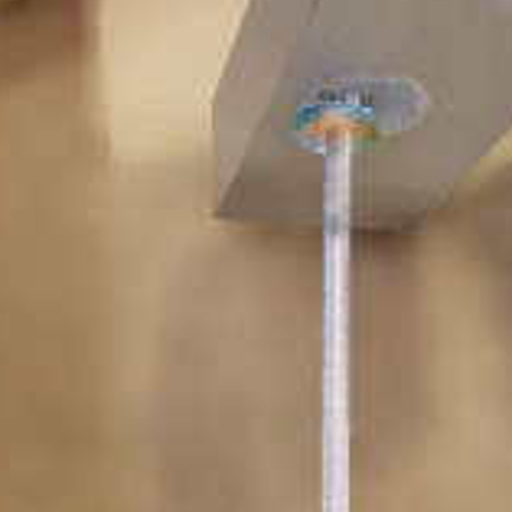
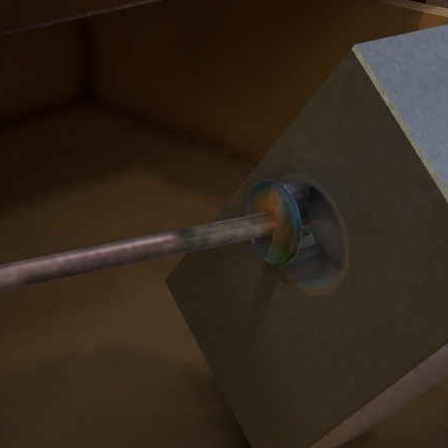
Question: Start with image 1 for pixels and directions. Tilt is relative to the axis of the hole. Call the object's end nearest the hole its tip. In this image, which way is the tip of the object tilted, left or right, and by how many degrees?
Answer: Right, 5 degrees
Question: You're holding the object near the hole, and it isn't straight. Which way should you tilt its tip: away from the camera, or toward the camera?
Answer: toward
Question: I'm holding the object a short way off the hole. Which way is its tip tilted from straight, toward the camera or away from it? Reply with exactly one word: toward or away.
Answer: away
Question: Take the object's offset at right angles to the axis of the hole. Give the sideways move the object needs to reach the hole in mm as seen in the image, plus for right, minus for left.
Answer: +6.1 mm
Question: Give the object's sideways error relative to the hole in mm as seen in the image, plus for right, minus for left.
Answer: -6.1 mm
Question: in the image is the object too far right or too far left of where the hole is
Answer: too far left
